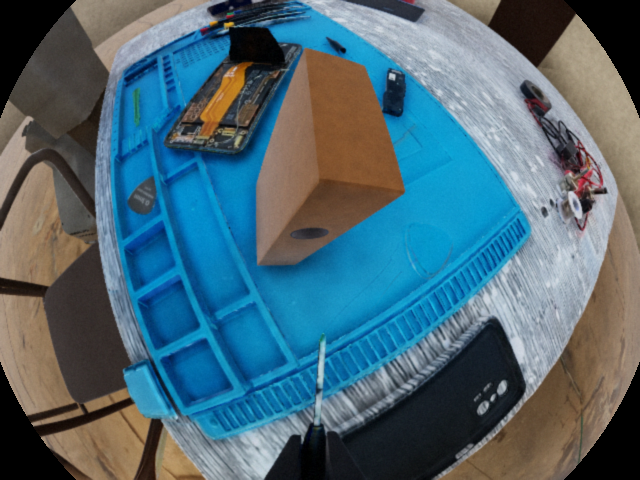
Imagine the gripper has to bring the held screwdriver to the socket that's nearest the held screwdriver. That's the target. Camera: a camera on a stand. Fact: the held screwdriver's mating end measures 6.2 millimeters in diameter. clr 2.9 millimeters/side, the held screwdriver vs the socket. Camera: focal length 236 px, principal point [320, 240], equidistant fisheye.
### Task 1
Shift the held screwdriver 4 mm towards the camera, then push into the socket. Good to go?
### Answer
No. Tilt the held screwdriver's tail end 9° right and 7° away from the camera, pivoting on its leading end. Then make that move, and push it straight in.
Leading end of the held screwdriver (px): [323, 332]
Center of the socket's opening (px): [309, 233]
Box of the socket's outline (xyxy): [291, 228, 327, 238]
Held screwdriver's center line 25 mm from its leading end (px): [318, 402]
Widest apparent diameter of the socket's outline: 36 px
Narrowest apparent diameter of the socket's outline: 10 px
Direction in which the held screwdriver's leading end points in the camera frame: [0.07, -0.93, 0.37]
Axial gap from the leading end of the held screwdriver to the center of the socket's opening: 34 mm
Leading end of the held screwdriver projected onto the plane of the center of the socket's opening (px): [314, 236]
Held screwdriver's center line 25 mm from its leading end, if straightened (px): [329, 399]
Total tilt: 11°
